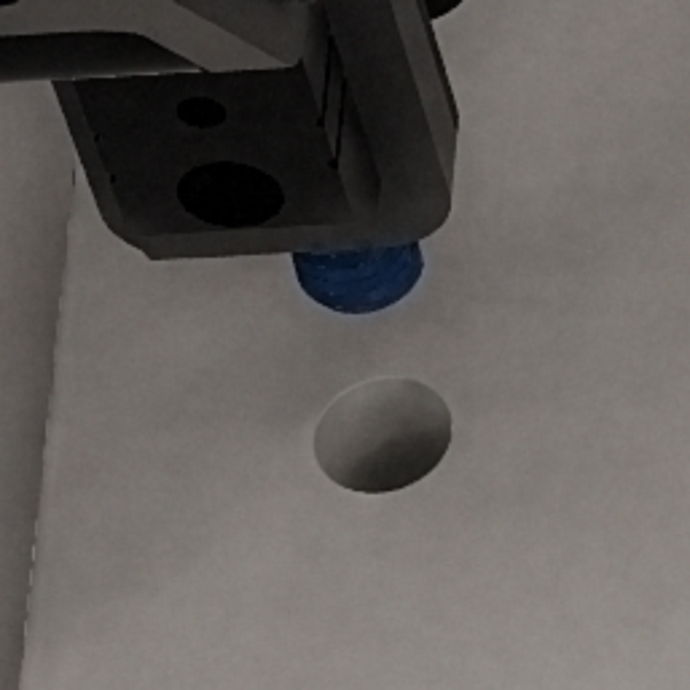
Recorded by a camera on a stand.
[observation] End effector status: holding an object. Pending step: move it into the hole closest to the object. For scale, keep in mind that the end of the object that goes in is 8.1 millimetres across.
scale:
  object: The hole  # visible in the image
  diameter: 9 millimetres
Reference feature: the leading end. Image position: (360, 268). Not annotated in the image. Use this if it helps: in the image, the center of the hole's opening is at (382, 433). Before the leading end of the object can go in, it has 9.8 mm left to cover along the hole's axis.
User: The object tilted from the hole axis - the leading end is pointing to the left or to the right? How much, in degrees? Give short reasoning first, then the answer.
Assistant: Leading end at (360, 268)
10 mm back along its center line: (333, 166)
If it were straight, that would be at (329, 175)
The difference has a component of 6.0 px to the right
At about 15.82 px/mm, that's 6.0 / 15.82 = 0.4 mm
Its top leans asin(0.4 / 10) = 2° that way, so its leading end points to the left
So: 2° left
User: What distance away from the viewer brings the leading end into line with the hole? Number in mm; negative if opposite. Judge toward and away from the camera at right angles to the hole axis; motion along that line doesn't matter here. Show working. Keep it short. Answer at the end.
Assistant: Leading end at (360, 268), hole at (382, 433)
Gap along the axis ≈ 9.8 mm
Pushed straight in, it lands at (389, 356)
Its miss has a component of 70.9 px away from the viewer
Scale that way ≈ 12.29 px/mm
Offset = 70.9 / 12.29 = 5.8 mm
So: -5.8
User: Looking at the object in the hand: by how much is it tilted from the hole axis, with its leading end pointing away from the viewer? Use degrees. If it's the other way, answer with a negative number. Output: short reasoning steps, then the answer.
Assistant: If it were straight, the object would be seen about 38° from end-on
It's seen about 41° from end-on
Its top leans 41 - 38 = 3° away from the viewer, so its leading end points toward the viewer
So: -3
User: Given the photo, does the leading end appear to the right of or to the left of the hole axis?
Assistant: right
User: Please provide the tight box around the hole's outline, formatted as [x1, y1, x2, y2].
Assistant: [313, 377, 449, 490]
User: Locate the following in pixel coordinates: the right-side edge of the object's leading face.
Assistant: (421, 249)
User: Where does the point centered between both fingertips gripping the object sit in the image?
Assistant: (281, 18)
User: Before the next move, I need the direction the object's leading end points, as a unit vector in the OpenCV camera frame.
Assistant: [0.14, 0.58, 0.80]
